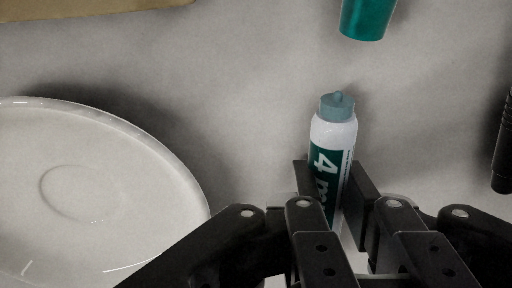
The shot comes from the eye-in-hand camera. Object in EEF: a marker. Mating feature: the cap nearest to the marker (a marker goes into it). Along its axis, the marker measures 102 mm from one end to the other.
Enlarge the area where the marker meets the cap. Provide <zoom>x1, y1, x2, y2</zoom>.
<zoom>250, 0, 460, 210</zoom>
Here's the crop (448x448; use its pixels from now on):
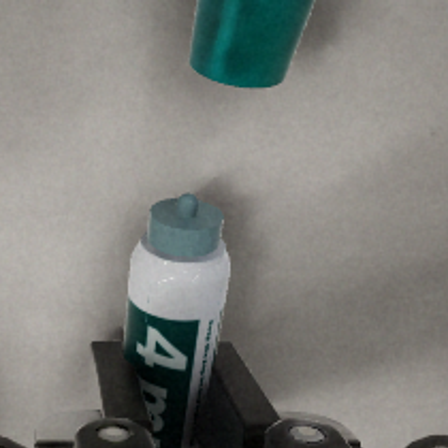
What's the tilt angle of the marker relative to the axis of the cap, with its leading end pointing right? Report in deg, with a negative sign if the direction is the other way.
-6
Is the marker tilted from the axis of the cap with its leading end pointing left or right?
Left
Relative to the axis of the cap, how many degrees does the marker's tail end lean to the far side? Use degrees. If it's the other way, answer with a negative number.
-5
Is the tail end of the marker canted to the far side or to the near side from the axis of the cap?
Near side
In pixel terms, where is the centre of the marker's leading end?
(189, 193)
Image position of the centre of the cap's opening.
(236, 68)
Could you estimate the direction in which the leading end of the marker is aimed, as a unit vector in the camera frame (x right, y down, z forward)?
[0.01, -0.85, -0.53]
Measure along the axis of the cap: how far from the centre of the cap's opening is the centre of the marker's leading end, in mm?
22.6 mm
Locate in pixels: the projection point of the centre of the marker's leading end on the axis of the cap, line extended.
(203, 196)
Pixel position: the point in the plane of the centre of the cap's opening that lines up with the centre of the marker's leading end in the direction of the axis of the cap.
(220, 65)
